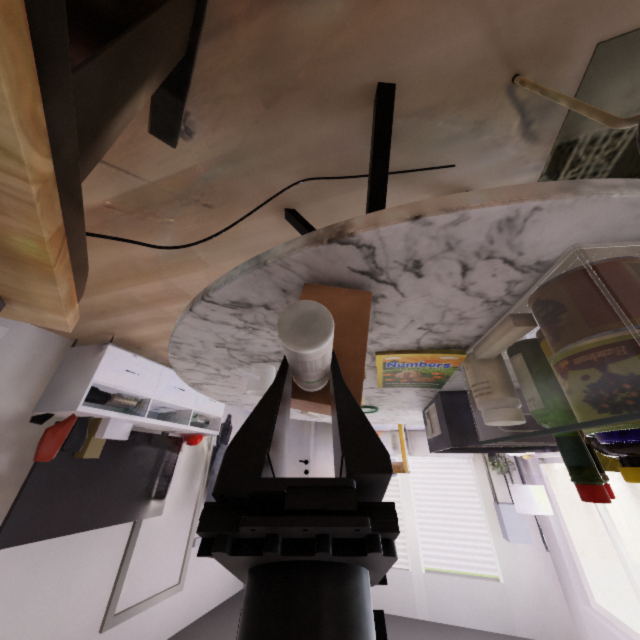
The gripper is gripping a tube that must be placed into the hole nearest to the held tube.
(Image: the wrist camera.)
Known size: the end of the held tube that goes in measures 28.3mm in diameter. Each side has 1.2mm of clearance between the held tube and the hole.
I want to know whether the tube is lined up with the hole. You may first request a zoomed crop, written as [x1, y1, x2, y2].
[260, 280, 400, 420]
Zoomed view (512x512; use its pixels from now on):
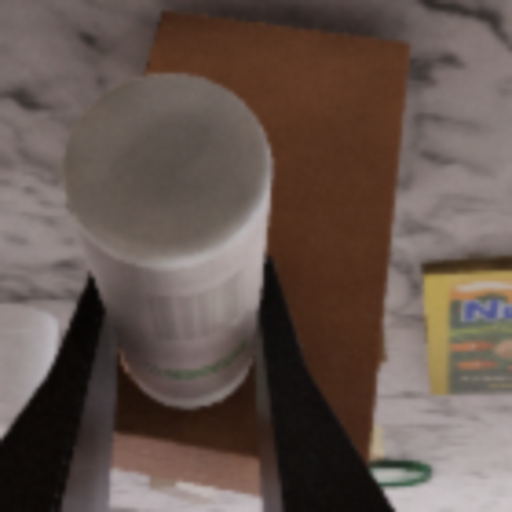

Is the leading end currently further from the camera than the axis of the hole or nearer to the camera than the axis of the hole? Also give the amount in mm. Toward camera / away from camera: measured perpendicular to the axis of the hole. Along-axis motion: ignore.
2.8 mm nearer

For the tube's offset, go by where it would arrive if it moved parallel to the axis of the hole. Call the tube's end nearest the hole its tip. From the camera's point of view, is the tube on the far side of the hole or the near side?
The near side

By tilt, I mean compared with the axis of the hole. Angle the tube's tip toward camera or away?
toward

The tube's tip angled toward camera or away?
away
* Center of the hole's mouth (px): [188, 337]
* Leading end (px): [189, 341]
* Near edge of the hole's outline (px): [201, 407]
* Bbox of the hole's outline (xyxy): [118, 272, 259, 408]
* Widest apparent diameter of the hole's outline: 141 px
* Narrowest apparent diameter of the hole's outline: 135 px
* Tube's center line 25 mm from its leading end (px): [184, 301]
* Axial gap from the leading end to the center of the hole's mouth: 6.2 mm
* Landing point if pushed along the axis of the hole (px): [191, 350]
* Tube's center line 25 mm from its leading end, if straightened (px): [181, 298]
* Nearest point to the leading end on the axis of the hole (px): [187, 328]
